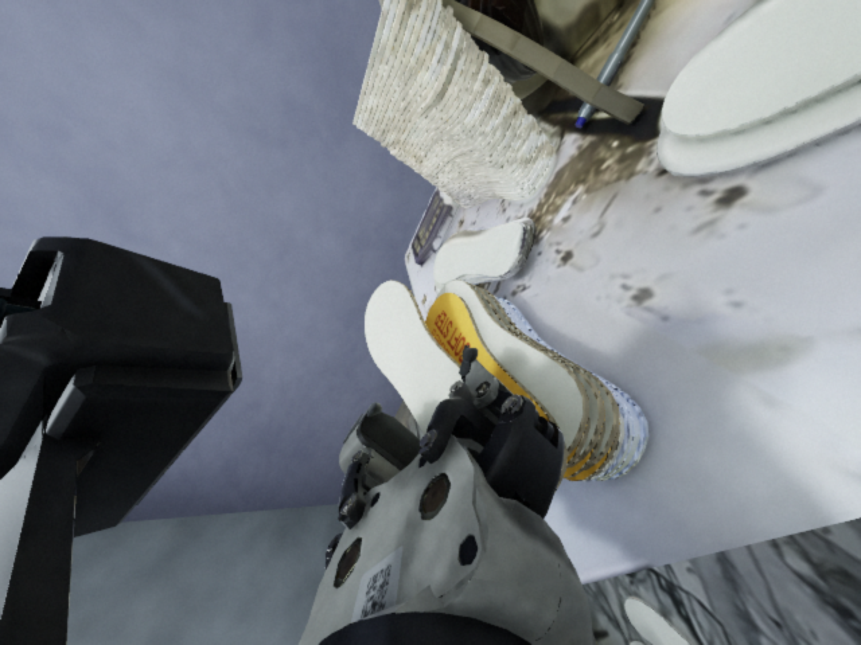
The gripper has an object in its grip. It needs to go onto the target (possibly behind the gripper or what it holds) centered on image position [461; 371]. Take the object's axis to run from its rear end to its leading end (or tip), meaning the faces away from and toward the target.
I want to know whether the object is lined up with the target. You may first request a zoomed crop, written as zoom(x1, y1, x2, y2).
zoom(210, 210, 630, 630)
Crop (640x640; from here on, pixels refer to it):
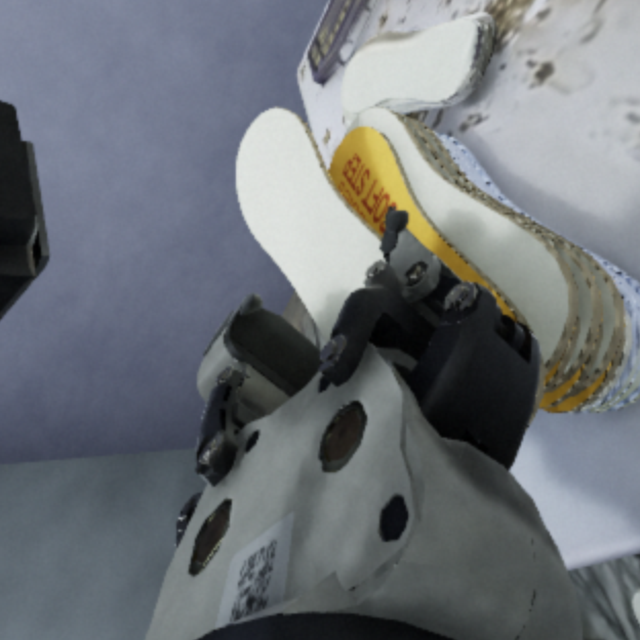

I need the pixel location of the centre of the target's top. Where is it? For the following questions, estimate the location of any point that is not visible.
x=383, y=245

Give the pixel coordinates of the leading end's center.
x=305, y=224

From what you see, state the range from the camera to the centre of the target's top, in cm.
20.8 cm

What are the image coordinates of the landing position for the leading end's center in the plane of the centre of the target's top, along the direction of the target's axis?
x=355, y=233

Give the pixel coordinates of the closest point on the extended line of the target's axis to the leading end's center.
x=328, y=236

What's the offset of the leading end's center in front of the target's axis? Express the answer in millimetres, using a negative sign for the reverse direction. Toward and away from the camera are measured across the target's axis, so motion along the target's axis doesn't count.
-30.5

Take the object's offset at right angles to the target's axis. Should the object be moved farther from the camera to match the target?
No

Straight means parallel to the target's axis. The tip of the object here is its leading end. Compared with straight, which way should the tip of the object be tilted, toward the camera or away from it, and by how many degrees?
Toward the camera, 16°

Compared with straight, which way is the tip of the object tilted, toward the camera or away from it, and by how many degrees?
Away from the camera, 16°
